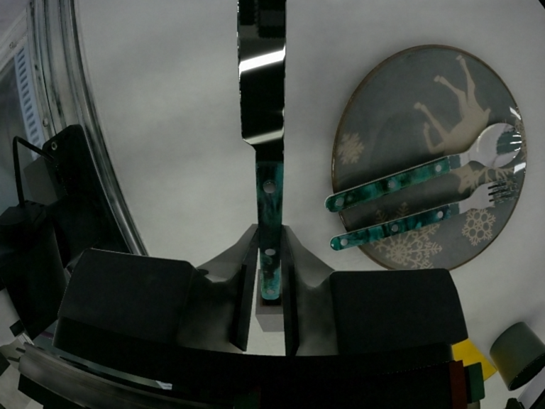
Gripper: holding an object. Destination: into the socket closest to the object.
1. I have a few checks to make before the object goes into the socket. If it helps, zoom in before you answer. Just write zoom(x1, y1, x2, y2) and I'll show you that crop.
zoom(230, 230, 330, 330)
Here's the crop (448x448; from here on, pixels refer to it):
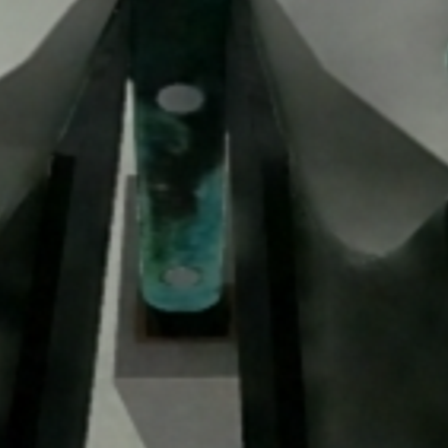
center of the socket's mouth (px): [187, 313]
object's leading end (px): [181, 294]
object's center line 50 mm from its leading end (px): [181, 118]
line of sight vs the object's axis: 29.0°
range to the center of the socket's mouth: 21.0 cm
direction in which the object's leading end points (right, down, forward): [0.00, 0.75, 0.66]
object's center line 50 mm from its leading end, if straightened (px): [138, 137]
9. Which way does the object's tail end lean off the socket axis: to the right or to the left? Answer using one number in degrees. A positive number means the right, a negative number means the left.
7.3
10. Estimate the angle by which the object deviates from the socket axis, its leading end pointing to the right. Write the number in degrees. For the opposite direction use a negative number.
-7.3
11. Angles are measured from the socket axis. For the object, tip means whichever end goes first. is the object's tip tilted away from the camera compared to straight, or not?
no
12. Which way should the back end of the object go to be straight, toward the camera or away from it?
Toward the camera, by 1.8°.
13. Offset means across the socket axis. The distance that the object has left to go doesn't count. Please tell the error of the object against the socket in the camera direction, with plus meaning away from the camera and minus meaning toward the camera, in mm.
+1 mm
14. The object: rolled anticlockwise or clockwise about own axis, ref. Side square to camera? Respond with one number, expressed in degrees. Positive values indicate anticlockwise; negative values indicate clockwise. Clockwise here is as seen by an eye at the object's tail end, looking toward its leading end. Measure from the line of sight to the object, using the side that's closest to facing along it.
-0.7
